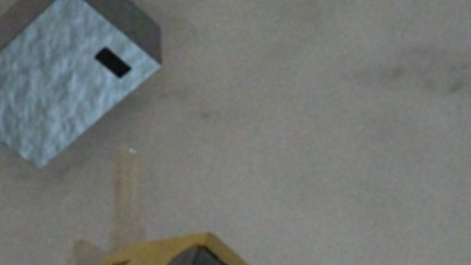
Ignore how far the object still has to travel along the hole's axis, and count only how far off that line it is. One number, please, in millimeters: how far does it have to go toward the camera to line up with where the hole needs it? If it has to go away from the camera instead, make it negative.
-2.6 mm
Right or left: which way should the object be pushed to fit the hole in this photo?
It should be pushed to the left.
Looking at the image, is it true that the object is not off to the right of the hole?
No
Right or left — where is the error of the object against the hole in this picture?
Right
